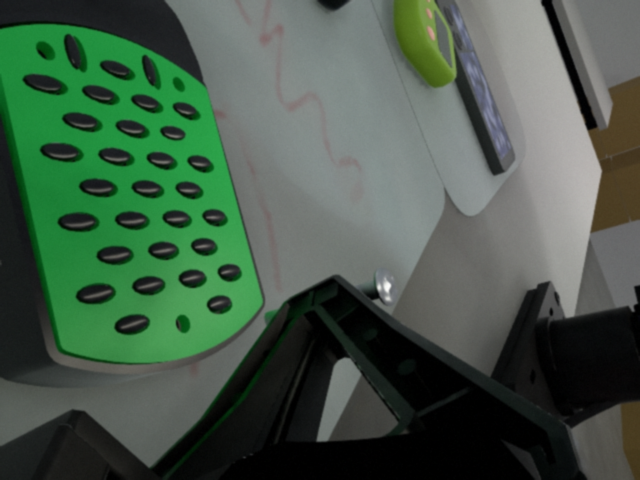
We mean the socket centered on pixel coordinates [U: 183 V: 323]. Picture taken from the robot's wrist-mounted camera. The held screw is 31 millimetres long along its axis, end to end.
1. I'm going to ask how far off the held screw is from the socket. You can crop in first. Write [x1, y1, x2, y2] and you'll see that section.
[120, 180, 390, 450]
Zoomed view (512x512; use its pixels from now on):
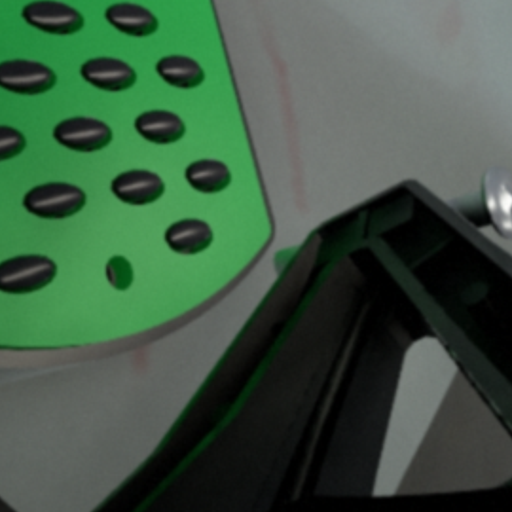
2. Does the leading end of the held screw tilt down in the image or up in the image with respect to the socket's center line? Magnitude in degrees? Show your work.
Leading end at [283, 265]
20 mm back along its center line: [426, 224]
If it were straight, that would be at [424, 226]
The difference has a component of 0.9 px up in the image
At about 9.26 px/mm, that's 0.9 / 9.26 = 0.1 mm
Its tail end leans asin(0.1 / 20) = 0° that way
So: 0°
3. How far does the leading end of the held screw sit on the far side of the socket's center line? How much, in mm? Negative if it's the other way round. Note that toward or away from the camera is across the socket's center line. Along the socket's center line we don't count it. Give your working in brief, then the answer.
Leading end at [283, 265], socket at [119, 272]
Gap along the axis ≈ 18.5 mm
Pushed straight in, it lands at [172, 297]
Its miss has a component of 44.5 px away from the camera
Scale that way ≈ 5.89 px/mm
Offset = 44.5 / 5.89 = 7.6 mm
So: 7.6
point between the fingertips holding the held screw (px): [389, 233]
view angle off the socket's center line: 44°
